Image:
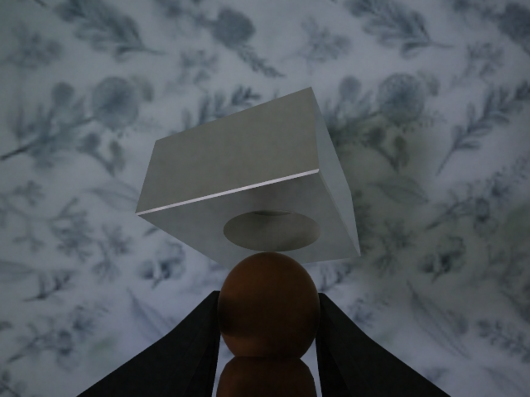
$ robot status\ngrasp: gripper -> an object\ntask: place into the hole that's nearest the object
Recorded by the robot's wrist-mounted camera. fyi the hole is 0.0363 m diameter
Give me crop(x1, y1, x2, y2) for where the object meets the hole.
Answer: crop(120, 67, 450, 397)
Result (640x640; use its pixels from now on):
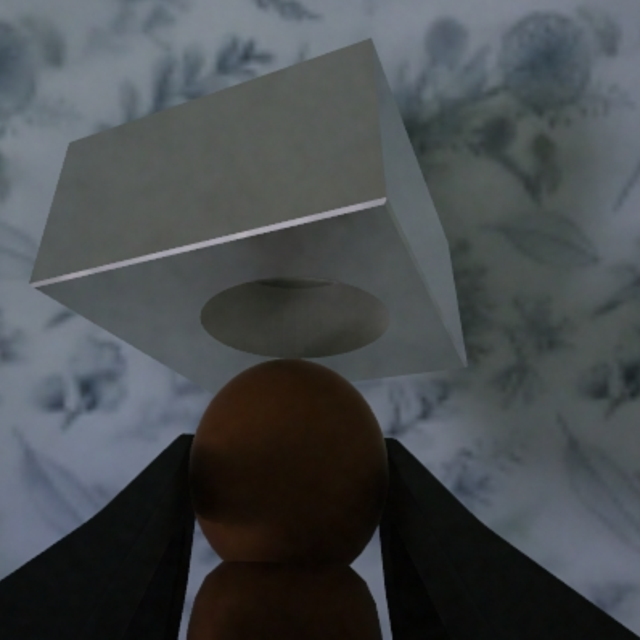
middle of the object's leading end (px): (290, 362)
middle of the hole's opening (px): (294, 323)
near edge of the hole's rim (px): (295, 277)
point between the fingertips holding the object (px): (287, 461)
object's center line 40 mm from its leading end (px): (285, 597)
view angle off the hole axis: 65°
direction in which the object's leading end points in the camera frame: [0.03, -0.88, 0.48]
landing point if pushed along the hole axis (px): (291, 336)
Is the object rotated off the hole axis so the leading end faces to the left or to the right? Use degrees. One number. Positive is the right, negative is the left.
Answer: 1
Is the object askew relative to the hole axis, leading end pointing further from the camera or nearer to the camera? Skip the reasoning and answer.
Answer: nearer
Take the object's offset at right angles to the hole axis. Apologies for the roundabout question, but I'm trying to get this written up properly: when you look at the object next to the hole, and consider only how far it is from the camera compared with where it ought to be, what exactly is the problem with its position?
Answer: It's too far from the camera
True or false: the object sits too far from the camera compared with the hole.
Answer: True
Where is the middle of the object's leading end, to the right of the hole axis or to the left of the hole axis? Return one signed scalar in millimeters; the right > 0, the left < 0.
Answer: -1
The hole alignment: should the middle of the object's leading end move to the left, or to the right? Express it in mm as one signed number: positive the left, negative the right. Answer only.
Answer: -1
